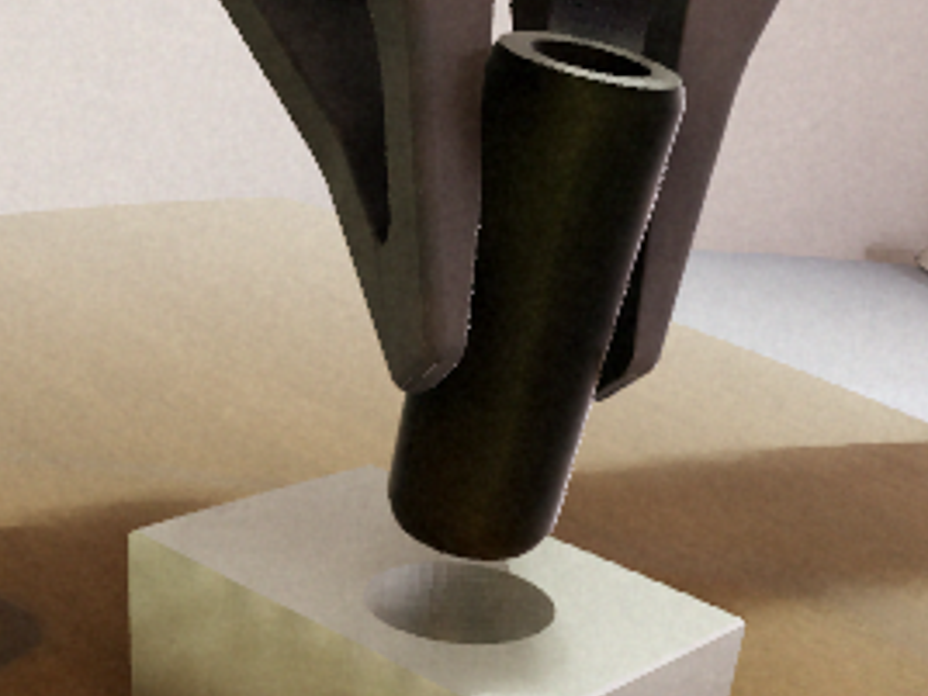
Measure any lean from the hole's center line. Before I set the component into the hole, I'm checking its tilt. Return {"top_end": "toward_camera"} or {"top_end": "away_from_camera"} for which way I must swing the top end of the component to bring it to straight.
{"top_end": "away_from_camera"}
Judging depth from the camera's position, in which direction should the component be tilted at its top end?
Away from the camera's position
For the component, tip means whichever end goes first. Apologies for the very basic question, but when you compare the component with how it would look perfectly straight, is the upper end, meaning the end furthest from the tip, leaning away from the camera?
No
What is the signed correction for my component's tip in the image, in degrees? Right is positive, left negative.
5°
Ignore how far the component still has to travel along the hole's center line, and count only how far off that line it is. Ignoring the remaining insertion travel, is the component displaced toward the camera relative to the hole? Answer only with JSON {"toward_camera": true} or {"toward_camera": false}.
{"toward_camera": false}
